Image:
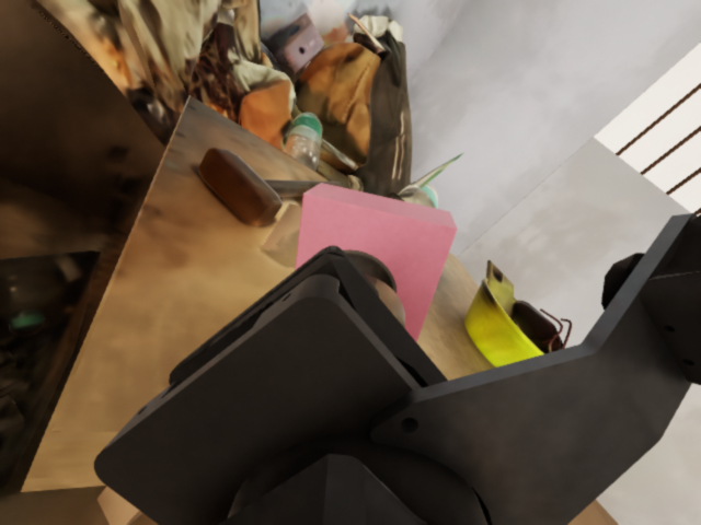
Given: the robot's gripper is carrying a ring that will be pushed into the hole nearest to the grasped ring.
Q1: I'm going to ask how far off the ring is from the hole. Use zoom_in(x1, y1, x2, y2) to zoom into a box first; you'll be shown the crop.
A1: zoom_in(280, 190, 480, 390)
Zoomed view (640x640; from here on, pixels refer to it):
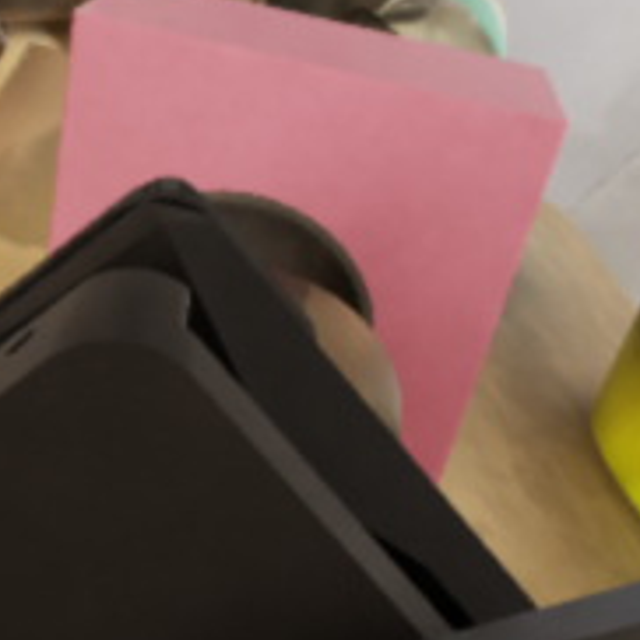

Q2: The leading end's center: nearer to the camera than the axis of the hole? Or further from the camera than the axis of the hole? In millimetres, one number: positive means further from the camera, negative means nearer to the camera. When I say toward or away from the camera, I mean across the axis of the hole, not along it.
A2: -9.5

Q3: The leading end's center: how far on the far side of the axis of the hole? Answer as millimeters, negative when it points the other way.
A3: -9.5

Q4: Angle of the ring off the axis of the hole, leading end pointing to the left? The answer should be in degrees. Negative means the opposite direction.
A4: 1

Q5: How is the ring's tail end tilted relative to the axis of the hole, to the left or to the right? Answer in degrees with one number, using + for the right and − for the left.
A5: 1
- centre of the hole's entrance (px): (230, 321)
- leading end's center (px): (241, 403)
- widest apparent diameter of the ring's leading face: 313 px
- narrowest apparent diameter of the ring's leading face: 259 px
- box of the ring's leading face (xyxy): [90, 262, 401, 527]
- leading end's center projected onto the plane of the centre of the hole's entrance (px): (274, 297)
